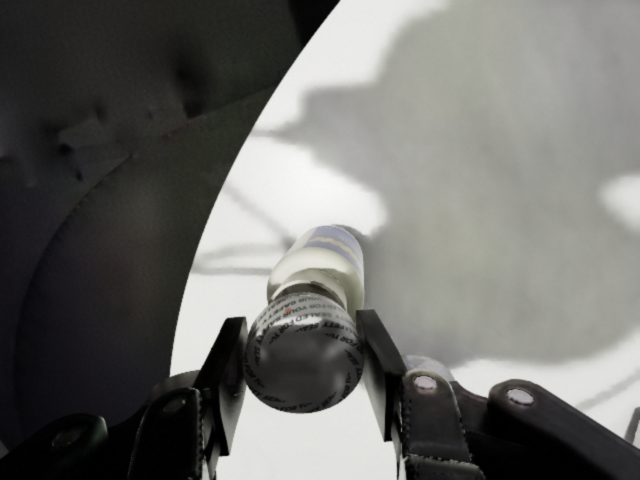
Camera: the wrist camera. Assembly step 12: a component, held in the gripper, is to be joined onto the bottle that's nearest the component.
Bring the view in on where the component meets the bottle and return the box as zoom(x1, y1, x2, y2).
zoom(240, 240, 400, 400)
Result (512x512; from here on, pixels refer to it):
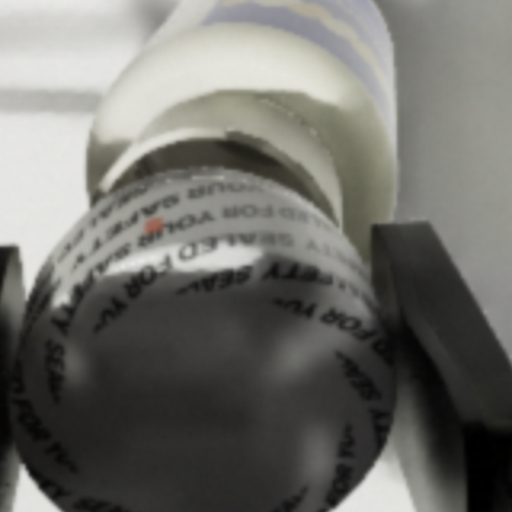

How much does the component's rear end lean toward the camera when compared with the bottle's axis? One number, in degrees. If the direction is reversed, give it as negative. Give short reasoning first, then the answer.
Leading end at (202, 304)
10 mm back along its center line: (203, 363)
If it were straight, that would be at (185, 354)
The difference has a component of 3.7 px away from the camera
At about 8.02 px/mm, that's 3.7 / 8.02 = 0.5 mm
Its rear end leans asin(0.5 / 10) = 3° that way, so its leading end points toward the camera
=> -3

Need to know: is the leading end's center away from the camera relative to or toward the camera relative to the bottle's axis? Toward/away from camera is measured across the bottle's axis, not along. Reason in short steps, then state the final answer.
Leading end at (202, 304), bottle at (212, 252)
Gap along the axis ≈ 7.3 mm
Pushed straight on, it lands at (212, 273)
Its miss has a component of 19.8 px away from the camera
Scale that way ≈ 7.14 px/mm
Offset = 19.8 / 7.14 = 2.8 mm
=> away

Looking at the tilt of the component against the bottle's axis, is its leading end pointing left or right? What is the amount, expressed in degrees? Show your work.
Leading end at (202, 304)
10 mm back along its center line: (203, 363)
If it were straight, that would be at (185, 354)
The difference has a component of 20.1 px right
At about 9.25 px/mm, that's 20.1 / 9.25 = 2.2 mm
Its rear end leans asin(2.2 / 10) = 13° that way, so its leading end points left
=> 13° left
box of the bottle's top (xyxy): [84, 128, 344, 368]
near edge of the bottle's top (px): (251, 135)
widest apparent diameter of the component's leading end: 313 px
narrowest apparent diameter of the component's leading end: 261 px
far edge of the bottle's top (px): (175, 360)
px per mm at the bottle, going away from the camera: 7.2
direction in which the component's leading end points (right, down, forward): [-0.07, -0.34, 0.94]
